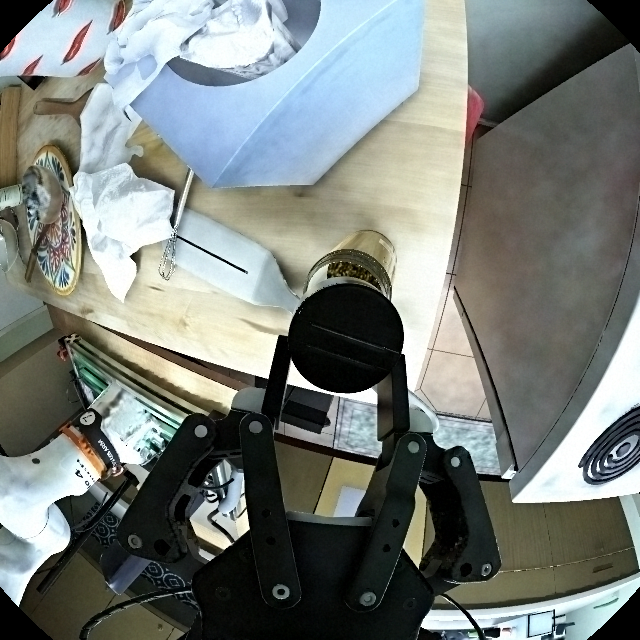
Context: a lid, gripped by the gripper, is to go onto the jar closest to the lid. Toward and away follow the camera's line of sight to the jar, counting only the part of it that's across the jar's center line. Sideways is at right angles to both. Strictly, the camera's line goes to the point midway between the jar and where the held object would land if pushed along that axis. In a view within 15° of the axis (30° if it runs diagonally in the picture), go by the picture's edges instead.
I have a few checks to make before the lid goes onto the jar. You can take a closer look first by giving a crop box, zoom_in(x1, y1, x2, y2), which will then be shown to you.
zoom_in(260, 250, 440, 430)
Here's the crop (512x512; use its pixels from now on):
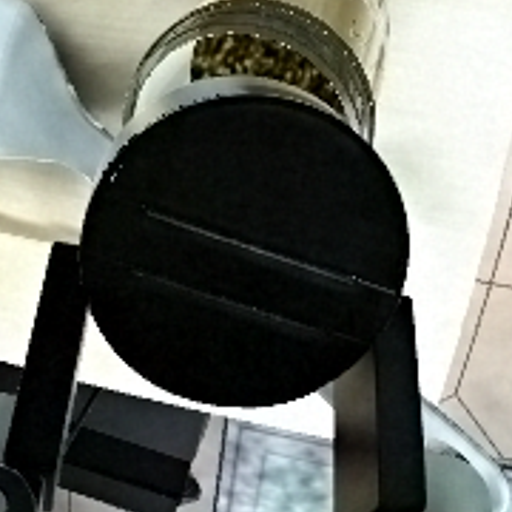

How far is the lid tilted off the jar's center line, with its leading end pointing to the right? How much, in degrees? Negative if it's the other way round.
-11

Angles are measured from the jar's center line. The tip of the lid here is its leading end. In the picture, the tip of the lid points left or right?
left

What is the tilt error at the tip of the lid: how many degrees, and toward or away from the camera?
16° away from the camera

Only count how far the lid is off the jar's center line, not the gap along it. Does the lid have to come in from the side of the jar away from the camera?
Yes

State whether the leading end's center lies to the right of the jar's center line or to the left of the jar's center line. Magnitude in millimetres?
right, 5.8 mm

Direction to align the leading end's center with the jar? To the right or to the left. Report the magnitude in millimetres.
left, 5.8 mm

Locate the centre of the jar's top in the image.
[238, 144]

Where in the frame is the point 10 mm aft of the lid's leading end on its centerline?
[241, 241]

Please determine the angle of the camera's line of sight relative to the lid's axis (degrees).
18°

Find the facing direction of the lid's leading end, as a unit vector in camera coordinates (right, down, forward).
[-0.01, -0.27, 0.96]

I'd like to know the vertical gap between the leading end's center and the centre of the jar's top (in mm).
12.6 mm

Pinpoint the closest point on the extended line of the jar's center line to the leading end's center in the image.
[222, 173]

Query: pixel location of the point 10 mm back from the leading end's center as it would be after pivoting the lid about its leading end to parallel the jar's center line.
[223, 251]
